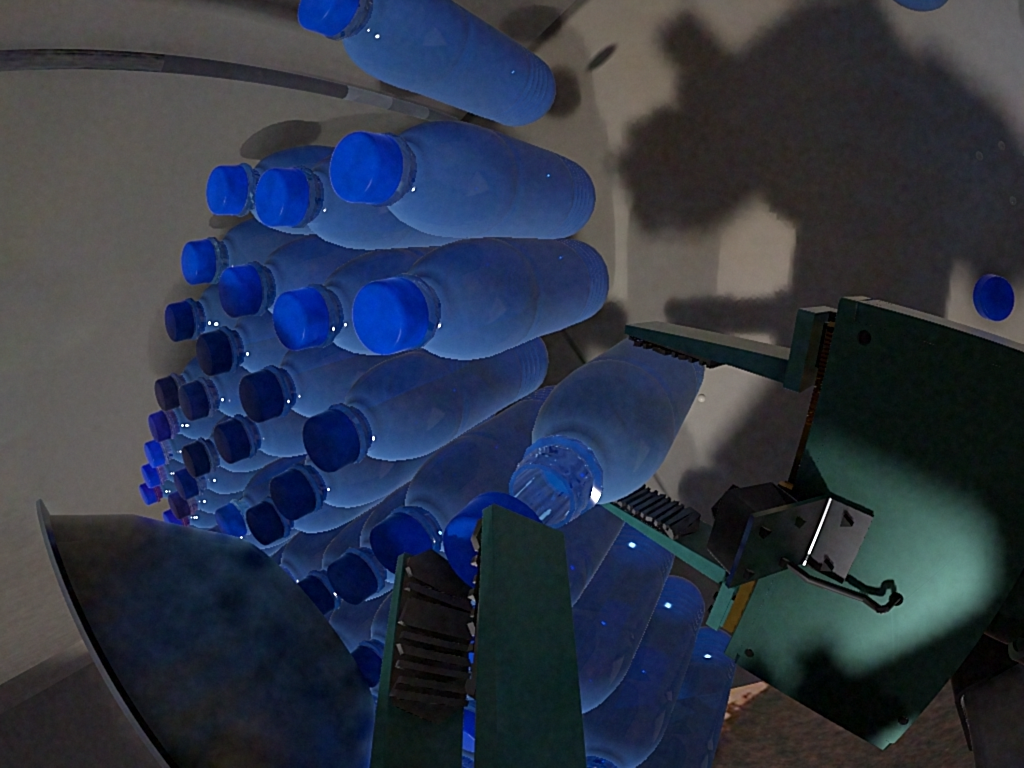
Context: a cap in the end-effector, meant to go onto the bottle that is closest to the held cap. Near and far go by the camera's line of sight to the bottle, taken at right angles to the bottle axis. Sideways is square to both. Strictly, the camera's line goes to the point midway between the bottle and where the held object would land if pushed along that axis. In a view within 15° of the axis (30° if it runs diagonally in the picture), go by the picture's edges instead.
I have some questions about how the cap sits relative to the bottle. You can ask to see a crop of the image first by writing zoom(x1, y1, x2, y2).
zoom(410, 400, 610, 600)
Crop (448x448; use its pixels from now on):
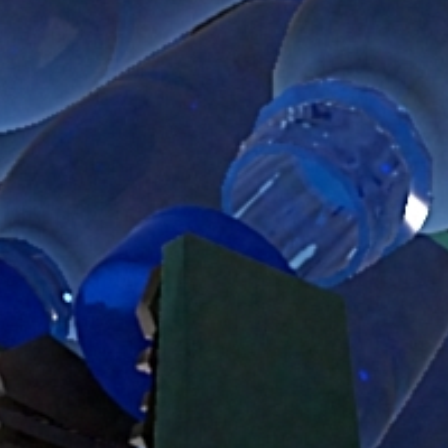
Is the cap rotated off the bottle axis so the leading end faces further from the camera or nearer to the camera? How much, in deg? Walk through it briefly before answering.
If it were straight, the cap would be seen about 45° from end-on
It's seen about 46° from end-on
Its tail end leans 46 - 45 = 1° further from the camera, so its leading end points nearer to the camera
Answer: nearer, 1 deg
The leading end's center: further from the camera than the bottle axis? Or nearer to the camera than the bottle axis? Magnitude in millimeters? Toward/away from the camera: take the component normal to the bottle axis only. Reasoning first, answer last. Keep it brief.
Leading end at (214, 301), bottle at (292, 217)
Gap along the axis ≈ 20.2 mm
Pushed straight on, it lands at (282, 233)
Its miss has a component of 18.5 px further from the camera
Scale that way ≈ 5.26 px/mm
Offset = 18.5 / 5.26 = 3.5 mm
Answer: further, 3.5 mm
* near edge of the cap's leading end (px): (272, 244)
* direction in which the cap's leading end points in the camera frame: [0.49, -0.27, 0.83]
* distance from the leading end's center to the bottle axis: 3.6 mm
